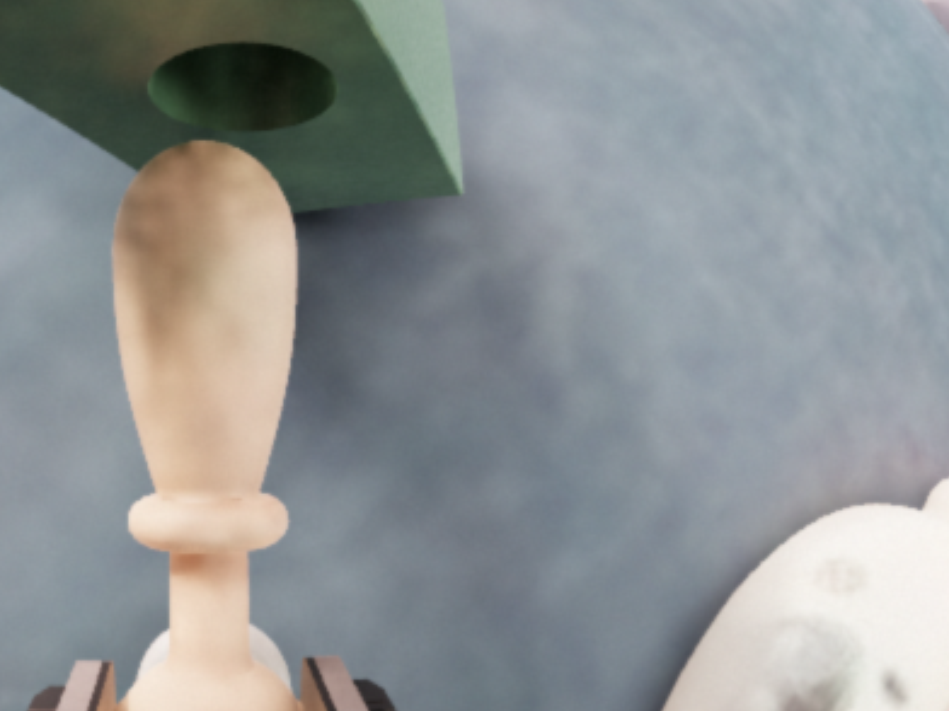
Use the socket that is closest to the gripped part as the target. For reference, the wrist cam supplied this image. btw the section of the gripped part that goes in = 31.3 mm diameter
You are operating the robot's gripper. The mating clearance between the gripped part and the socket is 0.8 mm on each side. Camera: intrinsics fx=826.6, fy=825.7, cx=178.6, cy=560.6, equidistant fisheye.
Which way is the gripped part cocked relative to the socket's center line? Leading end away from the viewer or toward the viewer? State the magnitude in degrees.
Toward, 8°
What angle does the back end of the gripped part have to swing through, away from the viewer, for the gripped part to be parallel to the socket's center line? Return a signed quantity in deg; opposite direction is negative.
-8
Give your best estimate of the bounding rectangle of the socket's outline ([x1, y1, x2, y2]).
[148, 42, 338, 131]
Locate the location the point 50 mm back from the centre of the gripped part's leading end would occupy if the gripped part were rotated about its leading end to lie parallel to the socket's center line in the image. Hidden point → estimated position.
(199, 424)
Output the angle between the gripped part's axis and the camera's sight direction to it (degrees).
72°
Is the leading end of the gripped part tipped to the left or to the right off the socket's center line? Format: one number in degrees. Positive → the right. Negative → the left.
-1
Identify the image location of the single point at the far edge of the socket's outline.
(241, 131)
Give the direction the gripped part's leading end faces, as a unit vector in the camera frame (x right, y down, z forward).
[-0.01, -0.98, -0.19]
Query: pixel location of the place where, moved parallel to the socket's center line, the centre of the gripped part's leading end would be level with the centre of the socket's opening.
(202, 98)
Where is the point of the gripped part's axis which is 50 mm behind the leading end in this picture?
(206, 425)
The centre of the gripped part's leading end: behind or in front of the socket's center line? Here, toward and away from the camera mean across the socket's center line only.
Behind
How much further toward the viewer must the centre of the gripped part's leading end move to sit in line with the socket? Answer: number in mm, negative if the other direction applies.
2.9
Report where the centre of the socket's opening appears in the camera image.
(243, 91)
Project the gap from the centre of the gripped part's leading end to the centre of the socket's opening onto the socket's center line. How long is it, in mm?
9.4 mm
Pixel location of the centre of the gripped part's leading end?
(202, 143)
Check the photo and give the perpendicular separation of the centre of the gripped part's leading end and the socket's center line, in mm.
7.7 mm
